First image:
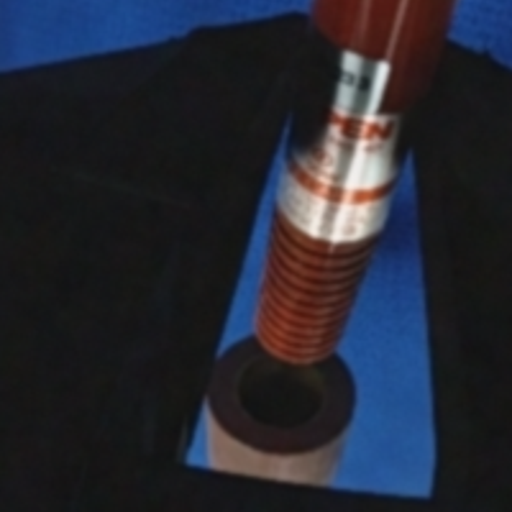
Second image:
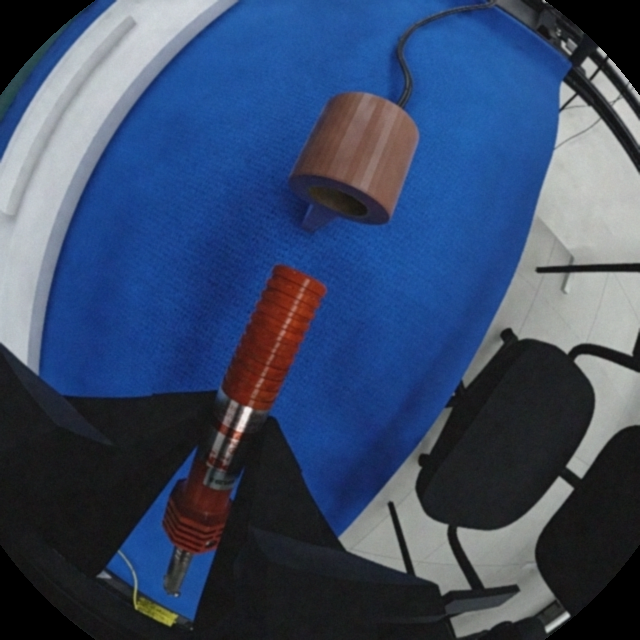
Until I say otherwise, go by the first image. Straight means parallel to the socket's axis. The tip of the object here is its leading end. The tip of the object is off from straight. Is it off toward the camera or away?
away

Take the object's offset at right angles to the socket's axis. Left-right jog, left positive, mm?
1.9 mm

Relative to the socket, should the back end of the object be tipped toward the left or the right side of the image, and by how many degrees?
Toward the left side, 4 degrees
